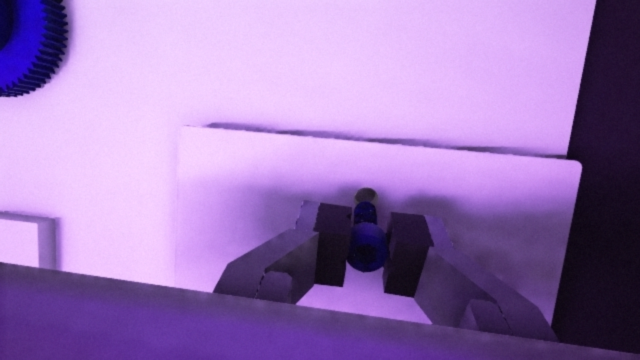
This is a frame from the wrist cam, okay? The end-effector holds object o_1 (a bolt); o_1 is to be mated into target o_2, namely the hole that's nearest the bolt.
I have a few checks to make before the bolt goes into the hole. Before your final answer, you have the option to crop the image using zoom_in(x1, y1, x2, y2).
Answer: zoom_in(310, 160, 410, 260)
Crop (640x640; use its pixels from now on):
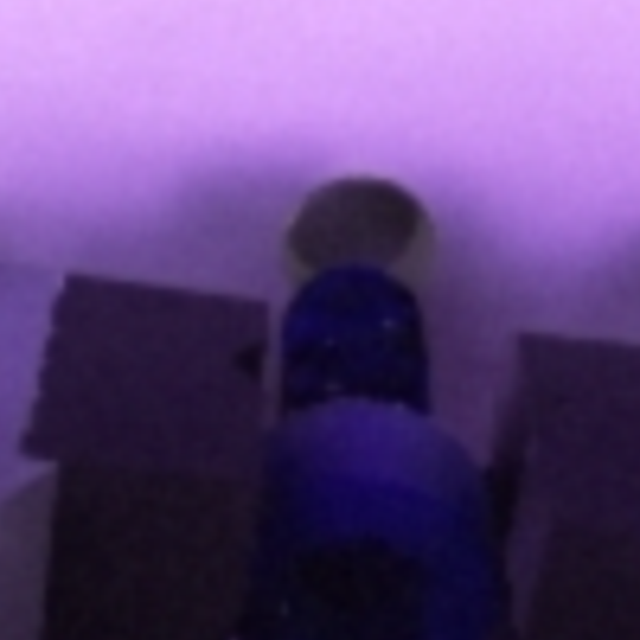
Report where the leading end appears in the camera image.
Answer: [353, 325]
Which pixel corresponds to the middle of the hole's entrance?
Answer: [360, 250]
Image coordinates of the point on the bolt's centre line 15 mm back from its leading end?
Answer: [356, 457]
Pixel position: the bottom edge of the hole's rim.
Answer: [359, 324]
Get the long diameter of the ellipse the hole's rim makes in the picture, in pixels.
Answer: 151
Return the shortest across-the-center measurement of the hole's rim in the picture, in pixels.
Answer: 146
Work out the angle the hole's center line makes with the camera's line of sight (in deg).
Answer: 11
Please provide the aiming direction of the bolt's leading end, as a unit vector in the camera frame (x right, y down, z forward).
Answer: [0.12, -0.35, 0.93]
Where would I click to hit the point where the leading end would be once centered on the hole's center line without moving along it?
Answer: [366, 269]
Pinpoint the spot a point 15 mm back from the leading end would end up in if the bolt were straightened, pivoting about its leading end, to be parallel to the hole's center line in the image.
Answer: [369, 391]
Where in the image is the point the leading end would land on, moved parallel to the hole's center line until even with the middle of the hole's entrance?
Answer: [348, 304]
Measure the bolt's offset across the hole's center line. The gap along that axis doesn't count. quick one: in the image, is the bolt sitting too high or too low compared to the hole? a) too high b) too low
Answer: b
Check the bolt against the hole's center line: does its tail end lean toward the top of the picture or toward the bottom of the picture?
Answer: Down
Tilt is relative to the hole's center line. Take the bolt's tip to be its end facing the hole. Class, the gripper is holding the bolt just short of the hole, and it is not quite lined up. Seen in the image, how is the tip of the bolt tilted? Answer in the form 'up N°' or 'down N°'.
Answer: up 14°
